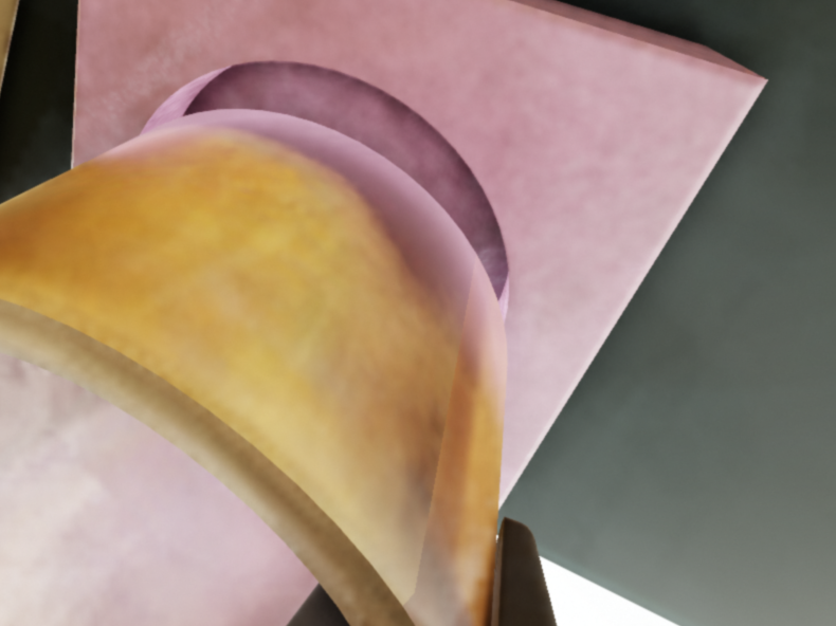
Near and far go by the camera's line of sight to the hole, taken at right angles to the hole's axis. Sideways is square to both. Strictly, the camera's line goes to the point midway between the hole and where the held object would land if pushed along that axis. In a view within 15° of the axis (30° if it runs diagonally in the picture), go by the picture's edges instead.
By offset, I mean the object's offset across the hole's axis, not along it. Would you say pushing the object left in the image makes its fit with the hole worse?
No
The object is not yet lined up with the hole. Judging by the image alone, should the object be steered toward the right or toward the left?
Toward the left
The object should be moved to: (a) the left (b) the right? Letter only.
a
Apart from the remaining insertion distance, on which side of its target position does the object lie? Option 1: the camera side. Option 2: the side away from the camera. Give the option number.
2
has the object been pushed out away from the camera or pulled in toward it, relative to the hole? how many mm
pushed out away from the camera, 3 mm
